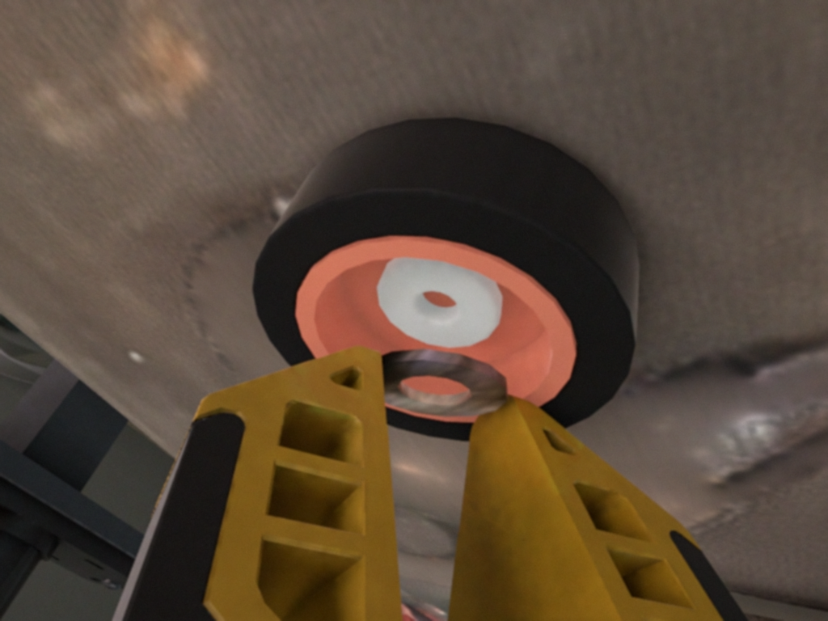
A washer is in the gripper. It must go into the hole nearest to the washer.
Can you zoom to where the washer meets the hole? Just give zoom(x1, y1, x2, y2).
zoom(220, 80, 650, 510)
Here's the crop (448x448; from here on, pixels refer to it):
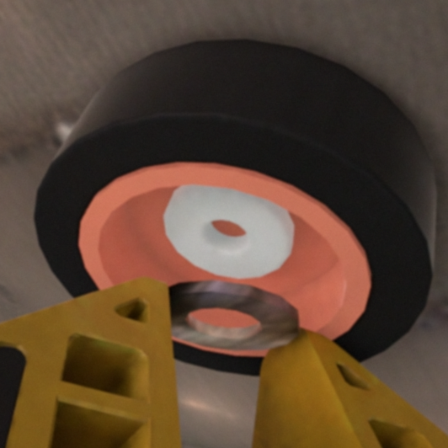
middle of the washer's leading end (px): (224, 313)
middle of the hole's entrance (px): (215, 275)
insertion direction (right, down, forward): [0.27, -0.73, 0.63]
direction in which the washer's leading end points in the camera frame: [0.13, -0.86, 0.49]
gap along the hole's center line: 4 mm
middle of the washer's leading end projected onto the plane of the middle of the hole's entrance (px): (230, 295)
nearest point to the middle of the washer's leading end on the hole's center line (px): (209, 293)
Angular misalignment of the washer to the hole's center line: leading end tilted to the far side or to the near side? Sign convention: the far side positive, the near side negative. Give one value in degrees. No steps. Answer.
-10
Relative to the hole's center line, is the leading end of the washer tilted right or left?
left
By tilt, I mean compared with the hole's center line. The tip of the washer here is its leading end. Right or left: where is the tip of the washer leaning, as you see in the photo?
left
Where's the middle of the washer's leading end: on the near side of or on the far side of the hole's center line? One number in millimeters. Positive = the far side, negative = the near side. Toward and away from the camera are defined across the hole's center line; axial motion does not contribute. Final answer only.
4
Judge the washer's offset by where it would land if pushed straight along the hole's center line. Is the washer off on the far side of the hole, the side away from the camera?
Yes
